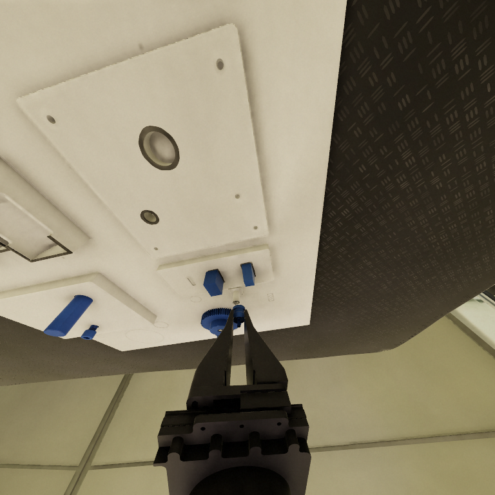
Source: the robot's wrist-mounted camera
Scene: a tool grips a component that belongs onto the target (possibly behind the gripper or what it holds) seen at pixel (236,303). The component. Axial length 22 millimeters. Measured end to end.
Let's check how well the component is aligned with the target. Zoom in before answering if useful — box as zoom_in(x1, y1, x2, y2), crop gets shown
zoom_in(180, 270, 280, 370)
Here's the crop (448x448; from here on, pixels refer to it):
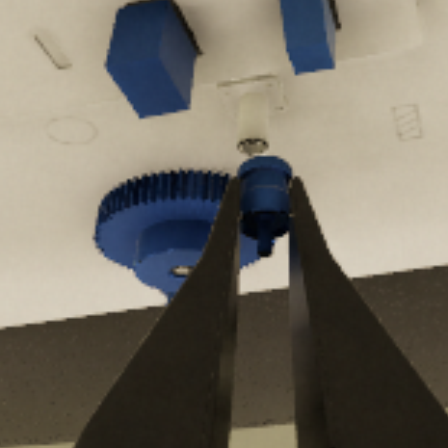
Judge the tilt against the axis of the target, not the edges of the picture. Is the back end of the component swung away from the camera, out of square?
No
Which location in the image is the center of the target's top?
(252, 147)
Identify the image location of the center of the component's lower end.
(265, 171)
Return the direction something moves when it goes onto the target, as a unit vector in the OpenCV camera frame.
[-0.05, -0.64, 0.76]
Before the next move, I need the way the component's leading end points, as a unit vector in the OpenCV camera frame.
[-0.04, -0.54, 0.84]
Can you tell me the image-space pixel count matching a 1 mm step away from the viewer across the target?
1.9
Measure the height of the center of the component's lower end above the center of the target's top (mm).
8.2
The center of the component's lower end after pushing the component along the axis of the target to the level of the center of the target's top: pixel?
(264, 143)
